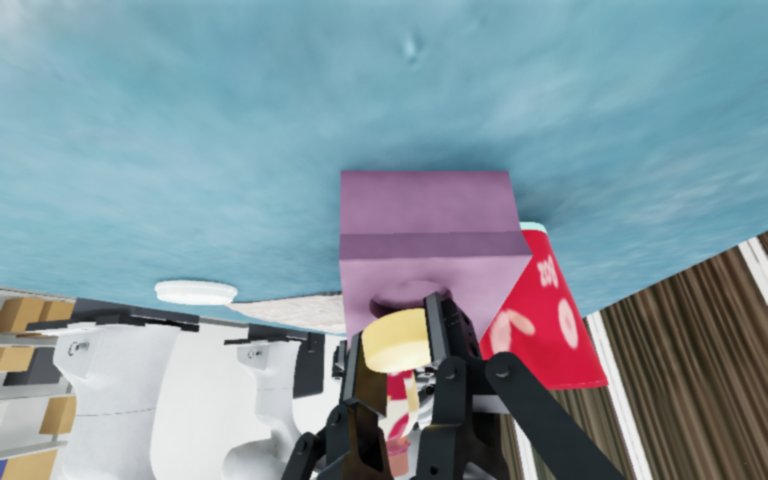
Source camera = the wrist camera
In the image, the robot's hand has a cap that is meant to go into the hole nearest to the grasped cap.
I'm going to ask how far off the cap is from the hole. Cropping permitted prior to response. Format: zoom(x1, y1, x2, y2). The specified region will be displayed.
zoom(330, 230, 500, 400)
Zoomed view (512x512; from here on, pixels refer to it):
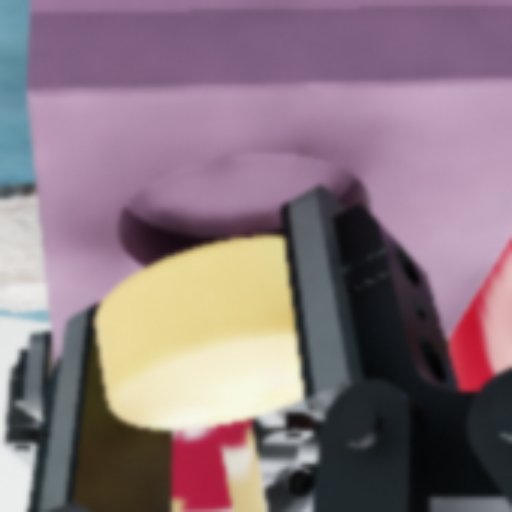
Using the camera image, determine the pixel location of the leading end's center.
(211, 287)
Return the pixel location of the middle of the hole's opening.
(244, 224)
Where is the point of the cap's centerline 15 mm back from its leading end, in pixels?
(234, 378)
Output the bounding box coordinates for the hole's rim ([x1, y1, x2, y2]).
[117, 153, 370, 283]
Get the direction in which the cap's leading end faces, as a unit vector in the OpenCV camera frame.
[-0.20, -0.76, 0.62]
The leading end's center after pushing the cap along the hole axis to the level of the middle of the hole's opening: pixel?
(204, 221)
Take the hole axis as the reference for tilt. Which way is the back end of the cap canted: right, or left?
It's canted right.
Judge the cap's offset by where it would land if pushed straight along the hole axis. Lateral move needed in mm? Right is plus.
6.8 mm
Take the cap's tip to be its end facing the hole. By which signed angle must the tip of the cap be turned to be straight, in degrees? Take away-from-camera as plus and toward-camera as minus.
+3.9°
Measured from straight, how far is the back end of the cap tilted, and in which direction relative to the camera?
3.9°, away from the camera
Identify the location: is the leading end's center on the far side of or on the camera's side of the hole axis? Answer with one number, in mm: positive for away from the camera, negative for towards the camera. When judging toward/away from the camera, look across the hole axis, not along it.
-2.6
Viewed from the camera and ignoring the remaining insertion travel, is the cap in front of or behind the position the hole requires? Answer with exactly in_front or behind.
in_front
